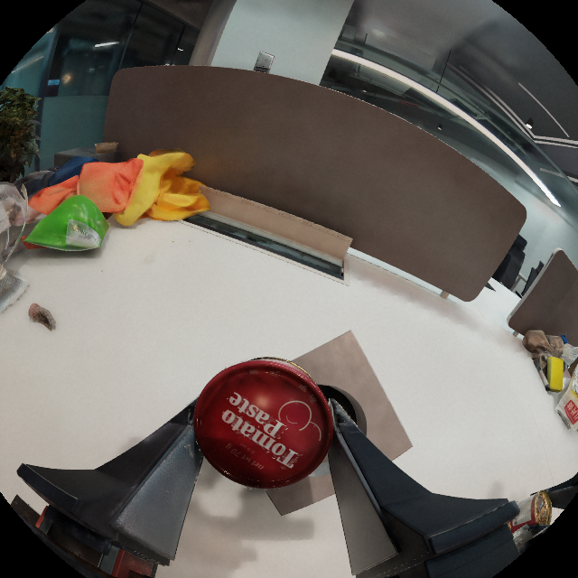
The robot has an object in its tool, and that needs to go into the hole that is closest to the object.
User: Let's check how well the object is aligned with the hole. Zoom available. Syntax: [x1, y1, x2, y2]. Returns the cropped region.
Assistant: [60, 250, 380, 570]
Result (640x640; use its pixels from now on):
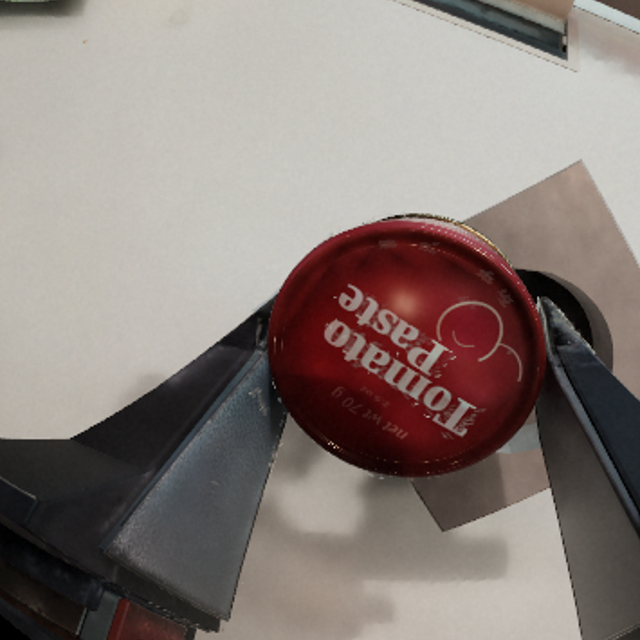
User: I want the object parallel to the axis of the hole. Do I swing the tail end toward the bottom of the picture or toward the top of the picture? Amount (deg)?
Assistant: Up, 6°
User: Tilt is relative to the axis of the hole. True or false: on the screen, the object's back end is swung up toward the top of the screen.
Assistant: False
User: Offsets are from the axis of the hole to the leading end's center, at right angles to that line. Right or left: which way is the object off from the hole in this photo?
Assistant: It's off to the left.
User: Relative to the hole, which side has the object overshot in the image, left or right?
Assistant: Left
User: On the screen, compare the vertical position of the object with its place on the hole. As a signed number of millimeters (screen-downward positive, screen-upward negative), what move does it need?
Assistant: +16 mm
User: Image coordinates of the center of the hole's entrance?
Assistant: (519, 364)
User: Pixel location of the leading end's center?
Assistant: (418, 317)
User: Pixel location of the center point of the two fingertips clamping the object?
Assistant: (413, 317)
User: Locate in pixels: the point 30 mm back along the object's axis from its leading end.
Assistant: (406, 349)
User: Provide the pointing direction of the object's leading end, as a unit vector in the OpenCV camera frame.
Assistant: [0.00, 0.27, 0.96]
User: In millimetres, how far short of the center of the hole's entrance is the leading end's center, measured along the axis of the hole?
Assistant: Hard to tell from nearly end-on: probably 11 to 26 mm. A look from the side would help.
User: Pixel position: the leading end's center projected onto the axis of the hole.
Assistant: (526, 374)
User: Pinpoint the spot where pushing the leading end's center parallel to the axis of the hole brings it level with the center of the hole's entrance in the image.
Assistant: (423, 312)
